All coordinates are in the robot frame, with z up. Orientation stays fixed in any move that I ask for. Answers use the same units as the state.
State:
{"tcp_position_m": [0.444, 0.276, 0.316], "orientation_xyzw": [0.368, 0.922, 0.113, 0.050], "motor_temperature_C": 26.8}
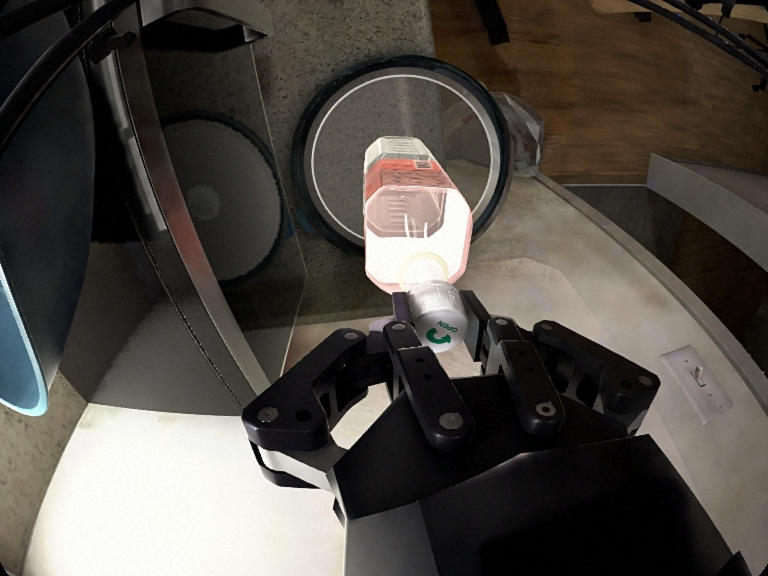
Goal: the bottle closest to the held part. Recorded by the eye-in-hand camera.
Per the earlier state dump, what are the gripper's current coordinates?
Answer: [0.444, 0.276, 0.316]

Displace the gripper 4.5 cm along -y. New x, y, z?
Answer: [0.444, 0.231, 0.316]

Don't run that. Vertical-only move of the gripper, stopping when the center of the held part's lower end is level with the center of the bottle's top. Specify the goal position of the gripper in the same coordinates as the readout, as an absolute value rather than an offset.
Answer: [0.444, 0.276, 0.304]
